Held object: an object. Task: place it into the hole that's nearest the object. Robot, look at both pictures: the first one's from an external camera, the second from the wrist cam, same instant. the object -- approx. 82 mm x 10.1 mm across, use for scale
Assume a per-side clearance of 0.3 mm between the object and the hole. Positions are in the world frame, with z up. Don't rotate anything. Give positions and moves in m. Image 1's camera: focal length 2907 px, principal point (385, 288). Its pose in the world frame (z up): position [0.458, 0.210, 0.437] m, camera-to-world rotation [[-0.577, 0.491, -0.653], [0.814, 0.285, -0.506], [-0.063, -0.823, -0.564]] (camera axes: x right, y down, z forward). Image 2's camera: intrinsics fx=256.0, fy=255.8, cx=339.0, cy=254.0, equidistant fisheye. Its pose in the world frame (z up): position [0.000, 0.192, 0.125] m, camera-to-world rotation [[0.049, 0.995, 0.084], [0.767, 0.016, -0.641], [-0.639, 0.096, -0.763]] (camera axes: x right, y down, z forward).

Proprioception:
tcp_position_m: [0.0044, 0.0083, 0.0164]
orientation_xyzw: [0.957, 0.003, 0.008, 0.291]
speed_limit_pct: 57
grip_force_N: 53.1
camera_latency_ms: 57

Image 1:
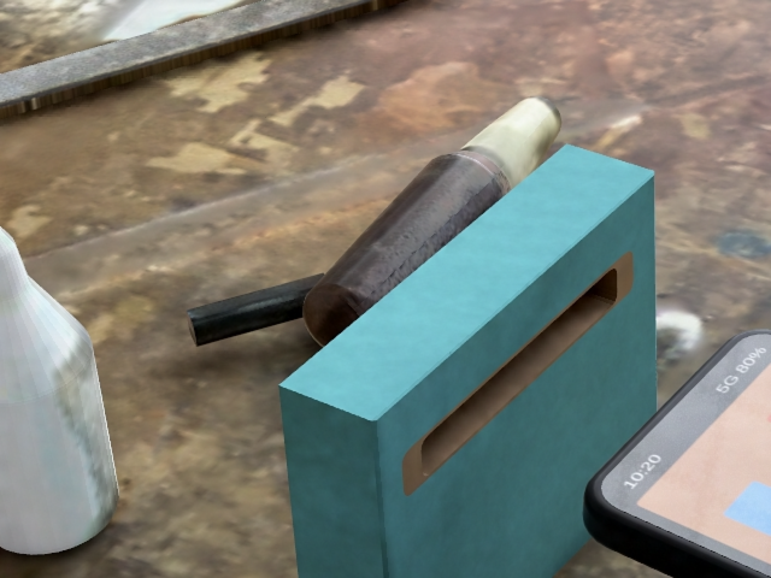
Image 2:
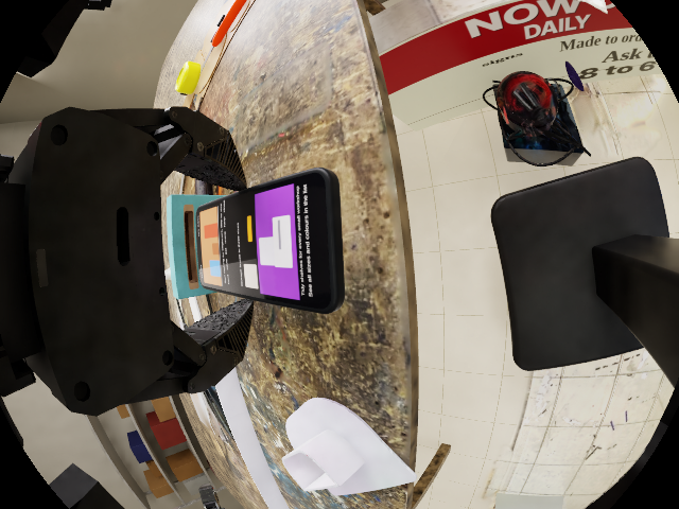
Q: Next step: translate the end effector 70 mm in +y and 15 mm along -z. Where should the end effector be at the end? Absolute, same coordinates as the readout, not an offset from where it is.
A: [0.0044, 0.0783, 0.0014]
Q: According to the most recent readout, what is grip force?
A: 53.1 N
